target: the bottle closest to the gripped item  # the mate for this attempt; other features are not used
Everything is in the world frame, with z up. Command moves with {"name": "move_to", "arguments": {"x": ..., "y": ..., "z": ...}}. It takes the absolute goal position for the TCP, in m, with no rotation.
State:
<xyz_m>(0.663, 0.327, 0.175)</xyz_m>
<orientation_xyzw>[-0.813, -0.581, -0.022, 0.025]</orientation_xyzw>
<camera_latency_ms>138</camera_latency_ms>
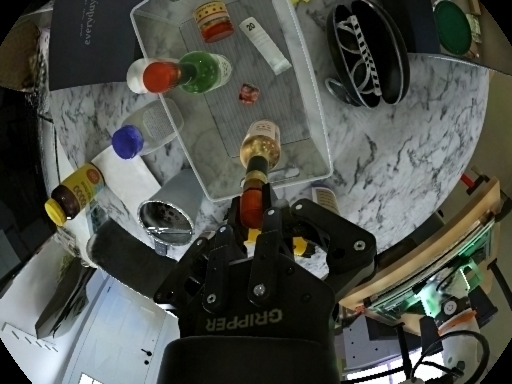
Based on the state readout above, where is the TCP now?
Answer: (0.663, 0.327, 0.175)

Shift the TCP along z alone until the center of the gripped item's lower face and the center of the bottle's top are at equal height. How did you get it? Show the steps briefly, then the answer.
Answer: Now at (0.663, 0.327, 0.175)
Move by (0.000, 0.000, -0.002)
x: 0.663 + 0.000 = 0.663
y: 0.327 + 0.000 = 0.327
z: 0.175 - 0.002 = 0.173
=> {"name": "move_to", "arguments": {"x": 0.663, "y": 0.327, "z": 0.173}}
